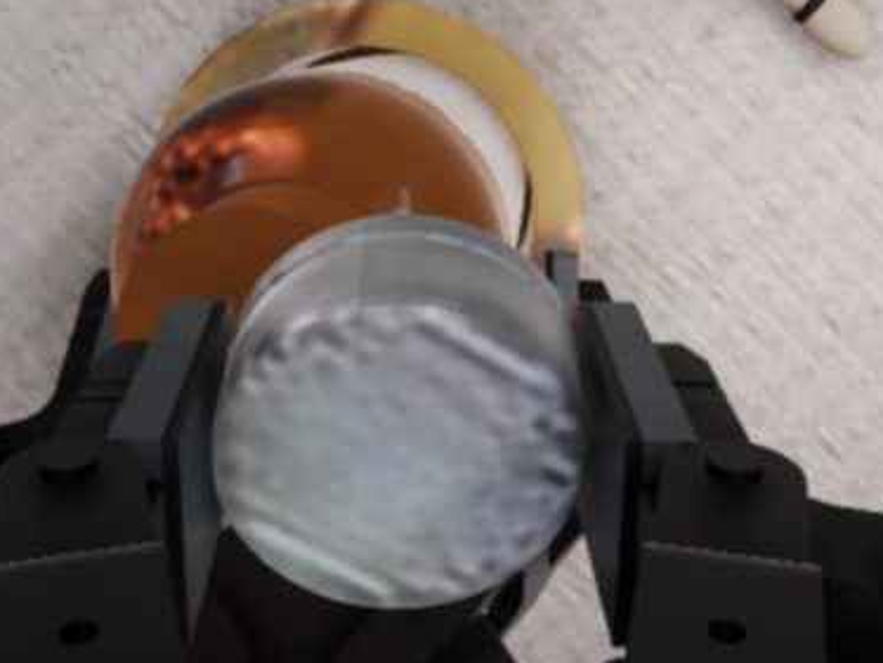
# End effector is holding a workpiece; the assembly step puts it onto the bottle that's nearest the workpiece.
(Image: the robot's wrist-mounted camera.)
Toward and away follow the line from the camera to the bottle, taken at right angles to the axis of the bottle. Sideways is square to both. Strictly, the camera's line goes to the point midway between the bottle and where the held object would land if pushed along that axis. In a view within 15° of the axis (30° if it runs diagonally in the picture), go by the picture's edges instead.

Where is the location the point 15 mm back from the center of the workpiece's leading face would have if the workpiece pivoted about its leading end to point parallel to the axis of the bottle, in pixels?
(392, 405)

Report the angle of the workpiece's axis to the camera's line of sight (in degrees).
32 degrees

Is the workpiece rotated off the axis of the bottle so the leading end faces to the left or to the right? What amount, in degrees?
left, 13 degrees

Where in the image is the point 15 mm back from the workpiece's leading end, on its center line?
(403, 444)

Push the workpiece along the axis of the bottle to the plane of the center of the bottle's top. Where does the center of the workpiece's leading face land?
(411, 346)

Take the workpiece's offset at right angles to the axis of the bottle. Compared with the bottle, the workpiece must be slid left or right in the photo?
Left

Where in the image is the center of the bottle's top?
(246, 339)

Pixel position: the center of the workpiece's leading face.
(403, 370)

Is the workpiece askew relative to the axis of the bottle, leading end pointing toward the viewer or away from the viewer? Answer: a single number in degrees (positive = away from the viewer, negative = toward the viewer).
-13

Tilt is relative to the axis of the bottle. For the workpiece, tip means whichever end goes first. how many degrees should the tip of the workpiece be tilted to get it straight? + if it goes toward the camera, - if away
-13°

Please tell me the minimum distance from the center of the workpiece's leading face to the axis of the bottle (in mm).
21.0 mm
